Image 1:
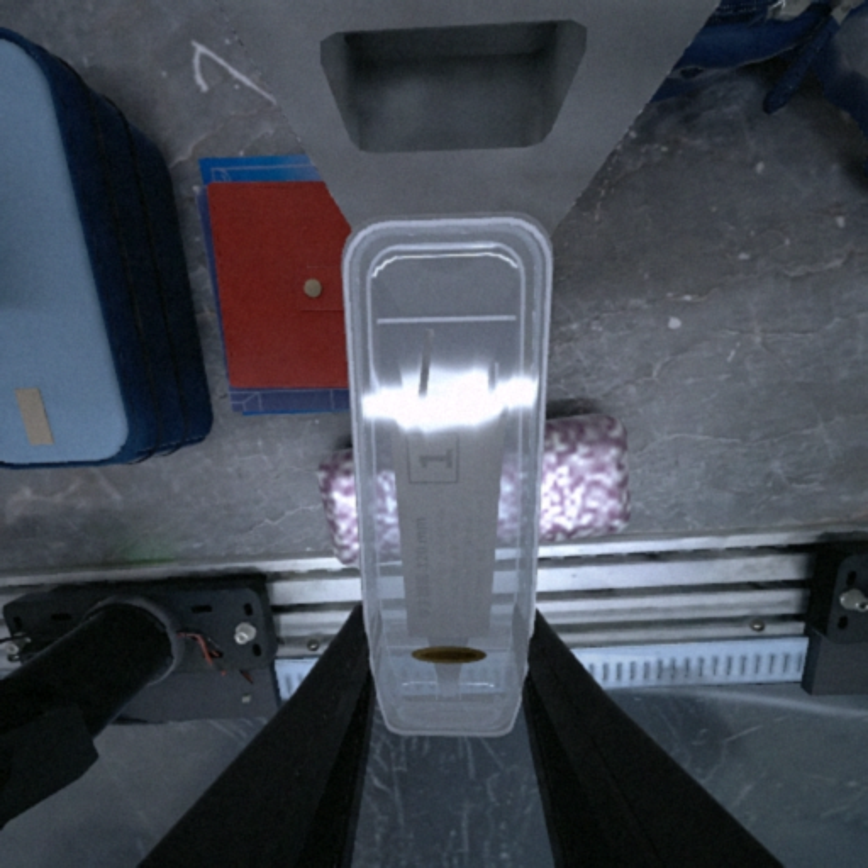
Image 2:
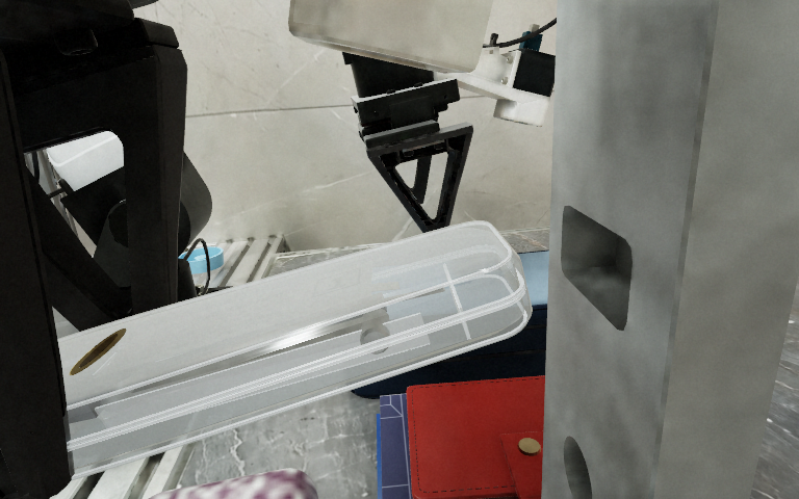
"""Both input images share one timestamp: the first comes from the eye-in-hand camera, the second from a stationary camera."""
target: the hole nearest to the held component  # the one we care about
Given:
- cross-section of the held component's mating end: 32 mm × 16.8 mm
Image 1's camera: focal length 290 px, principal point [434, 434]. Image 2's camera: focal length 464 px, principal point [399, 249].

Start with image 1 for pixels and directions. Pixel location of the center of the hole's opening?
[450, 101]

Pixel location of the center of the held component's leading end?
[445, 224]

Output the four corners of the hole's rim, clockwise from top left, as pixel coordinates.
[309, 33], [599, 17], [544, 146], [355, 154]

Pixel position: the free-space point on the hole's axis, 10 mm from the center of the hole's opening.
[450, 179]

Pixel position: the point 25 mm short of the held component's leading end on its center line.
[446, 384]

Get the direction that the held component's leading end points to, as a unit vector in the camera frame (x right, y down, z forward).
[-0.02, -0.92, -0.39]

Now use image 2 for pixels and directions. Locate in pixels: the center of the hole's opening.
[590, 260]

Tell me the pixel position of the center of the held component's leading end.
[513, 265]

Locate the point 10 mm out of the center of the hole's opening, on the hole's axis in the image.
[543, 264]

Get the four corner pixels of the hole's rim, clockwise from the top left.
[563, 201], [634, 244], [625, 337], [560, 271]

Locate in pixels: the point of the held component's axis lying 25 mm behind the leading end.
[400, 298]

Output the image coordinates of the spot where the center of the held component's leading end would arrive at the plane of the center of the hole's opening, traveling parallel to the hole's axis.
[588, 258]

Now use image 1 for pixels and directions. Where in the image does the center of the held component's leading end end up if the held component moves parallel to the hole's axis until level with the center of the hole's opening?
[445, 100]

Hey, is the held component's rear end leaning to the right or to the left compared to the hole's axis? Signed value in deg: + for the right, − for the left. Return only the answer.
0

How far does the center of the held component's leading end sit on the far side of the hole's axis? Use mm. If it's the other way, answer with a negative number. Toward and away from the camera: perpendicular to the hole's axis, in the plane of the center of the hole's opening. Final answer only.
-0.2

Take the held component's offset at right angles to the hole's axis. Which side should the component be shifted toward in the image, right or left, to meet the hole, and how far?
Right, 0.7 mm

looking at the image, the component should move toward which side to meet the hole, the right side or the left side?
the right side

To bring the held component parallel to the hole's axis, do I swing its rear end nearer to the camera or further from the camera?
nearer

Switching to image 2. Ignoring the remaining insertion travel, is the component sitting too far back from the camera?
Yes.

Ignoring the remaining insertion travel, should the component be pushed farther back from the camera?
No.
